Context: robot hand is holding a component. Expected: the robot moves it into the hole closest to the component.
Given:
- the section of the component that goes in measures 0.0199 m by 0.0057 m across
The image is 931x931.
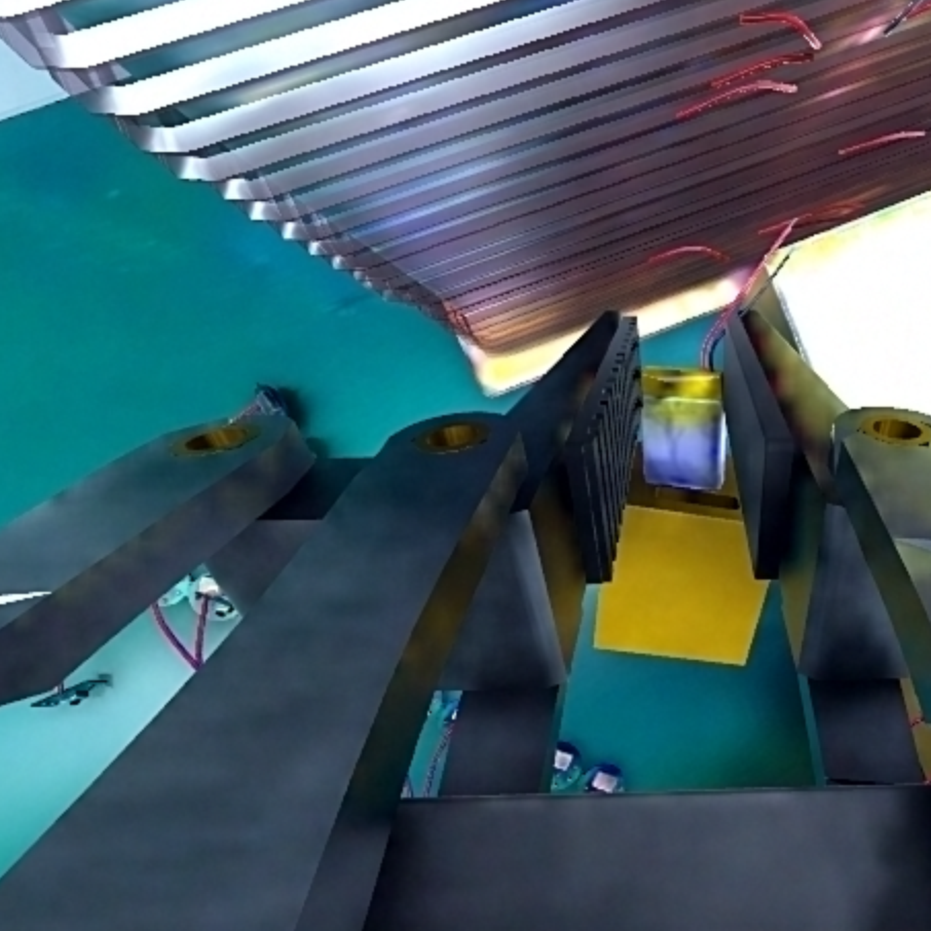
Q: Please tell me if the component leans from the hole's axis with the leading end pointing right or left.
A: Right

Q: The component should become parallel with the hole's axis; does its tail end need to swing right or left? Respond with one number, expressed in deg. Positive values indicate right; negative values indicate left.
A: 10

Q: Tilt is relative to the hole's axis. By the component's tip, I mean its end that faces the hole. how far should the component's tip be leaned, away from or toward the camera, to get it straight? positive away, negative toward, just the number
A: -2°

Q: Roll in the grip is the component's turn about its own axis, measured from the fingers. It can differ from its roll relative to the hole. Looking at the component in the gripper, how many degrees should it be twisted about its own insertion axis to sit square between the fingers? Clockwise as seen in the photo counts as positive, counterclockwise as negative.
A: -15°

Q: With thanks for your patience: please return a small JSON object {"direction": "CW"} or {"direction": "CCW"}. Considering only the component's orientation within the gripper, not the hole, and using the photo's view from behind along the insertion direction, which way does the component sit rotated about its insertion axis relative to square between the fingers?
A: {"direction": "CW"}

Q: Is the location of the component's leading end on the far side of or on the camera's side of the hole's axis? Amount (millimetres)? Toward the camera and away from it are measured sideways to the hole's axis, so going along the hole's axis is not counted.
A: Far side, 3.2 mm

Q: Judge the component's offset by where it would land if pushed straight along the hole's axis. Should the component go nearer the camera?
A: Yes

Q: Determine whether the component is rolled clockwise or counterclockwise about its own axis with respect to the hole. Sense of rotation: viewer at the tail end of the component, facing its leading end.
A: Clockwise

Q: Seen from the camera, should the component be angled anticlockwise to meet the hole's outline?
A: Yes

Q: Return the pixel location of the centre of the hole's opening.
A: (697, 497)

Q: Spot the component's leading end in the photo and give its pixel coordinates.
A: (684, 483)

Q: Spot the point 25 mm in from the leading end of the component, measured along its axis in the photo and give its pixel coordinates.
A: (682, 387)

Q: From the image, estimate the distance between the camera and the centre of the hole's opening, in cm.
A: 12.1 cm

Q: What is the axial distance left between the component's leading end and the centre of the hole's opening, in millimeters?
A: 1.7 mm

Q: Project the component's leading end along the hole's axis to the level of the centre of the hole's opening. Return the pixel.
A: (683, 489)
